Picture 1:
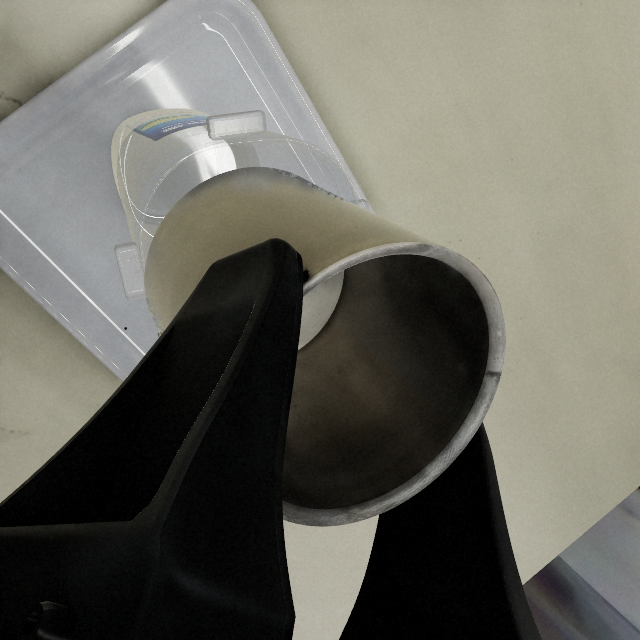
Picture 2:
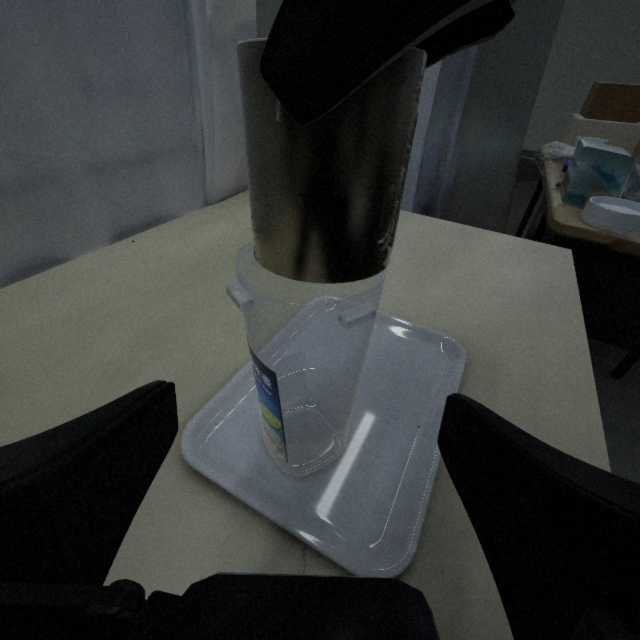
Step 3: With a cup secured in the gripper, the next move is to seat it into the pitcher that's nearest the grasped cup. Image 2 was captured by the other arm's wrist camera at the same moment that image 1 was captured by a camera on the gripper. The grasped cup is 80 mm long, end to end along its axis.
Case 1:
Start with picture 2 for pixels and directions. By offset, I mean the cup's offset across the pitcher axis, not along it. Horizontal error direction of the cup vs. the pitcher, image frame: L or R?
R
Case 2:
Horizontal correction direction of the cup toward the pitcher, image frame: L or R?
L
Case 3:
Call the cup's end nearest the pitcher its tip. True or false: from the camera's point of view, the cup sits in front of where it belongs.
True
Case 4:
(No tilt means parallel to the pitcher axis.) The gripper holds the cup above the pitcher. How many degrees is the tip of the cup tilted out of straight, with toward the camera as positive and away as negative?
+3.8°
